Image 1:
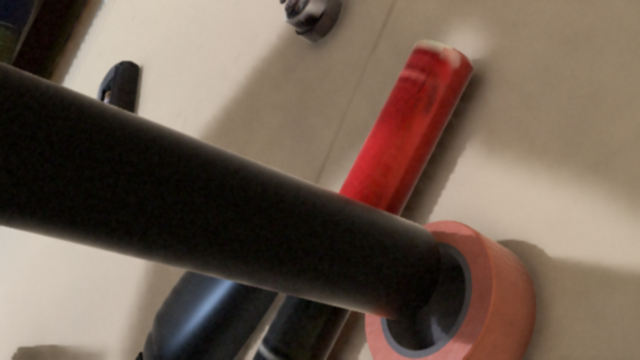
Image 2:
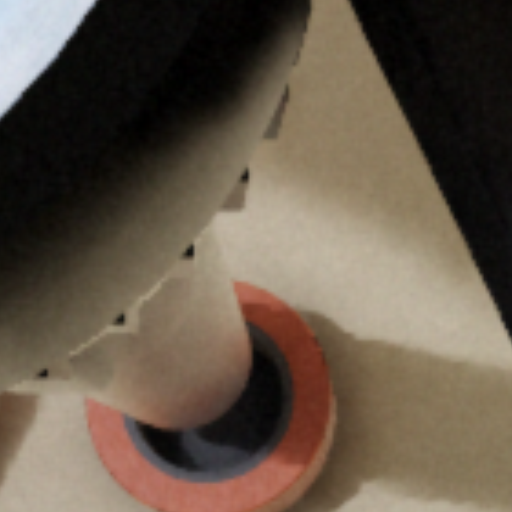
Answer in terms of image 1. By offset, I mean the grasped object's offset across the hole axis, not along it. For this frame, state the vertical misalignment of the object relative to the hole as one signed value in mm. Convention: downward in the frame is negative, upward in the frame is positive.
+4 mm
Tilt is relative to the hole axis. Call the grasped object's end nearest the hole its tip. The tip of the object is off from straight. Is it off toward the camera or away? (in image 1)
away
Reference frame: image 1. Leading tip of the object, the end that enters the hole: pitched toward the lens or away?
Away
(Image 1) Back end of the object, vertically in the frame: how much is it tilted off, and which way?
6°, down
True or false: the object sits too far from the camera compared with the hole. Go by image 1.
True
